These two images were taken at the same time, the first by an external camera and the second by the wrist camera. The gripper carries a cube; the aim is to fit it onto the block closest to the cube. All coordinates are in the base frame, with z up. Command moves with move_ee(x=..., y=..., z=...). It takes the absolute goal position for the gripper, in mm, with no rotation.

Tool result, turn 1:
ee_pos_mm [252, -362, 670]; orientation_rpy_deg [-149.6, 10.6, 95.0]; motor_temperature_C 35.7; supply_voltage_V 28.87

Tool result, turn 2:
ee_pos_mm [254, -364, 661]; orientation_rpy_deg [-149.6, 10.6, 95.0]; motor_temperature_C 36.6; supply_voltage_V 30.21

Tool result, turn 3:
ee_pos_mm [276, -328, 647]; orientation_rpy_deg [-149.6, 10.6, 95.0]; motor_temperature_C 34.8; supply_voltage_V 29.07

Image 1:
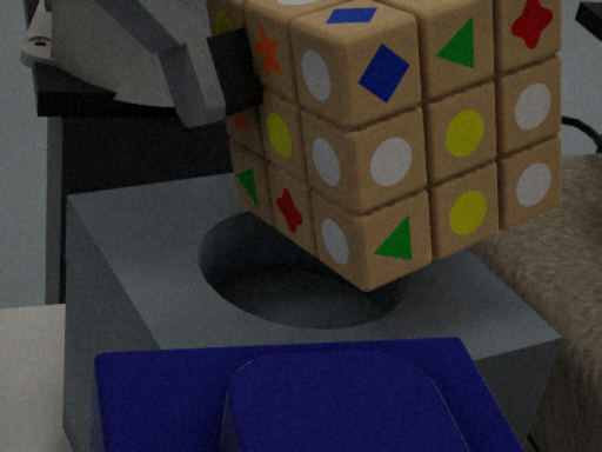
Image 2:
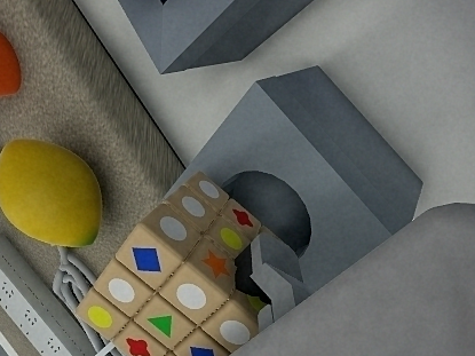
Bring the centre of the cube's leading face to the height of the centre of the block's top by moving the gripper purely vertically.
move_ee(x=276, y=-328, z=630)
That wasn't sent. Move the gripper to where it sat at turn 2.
move_ee(x=254, y=-364, z=661)
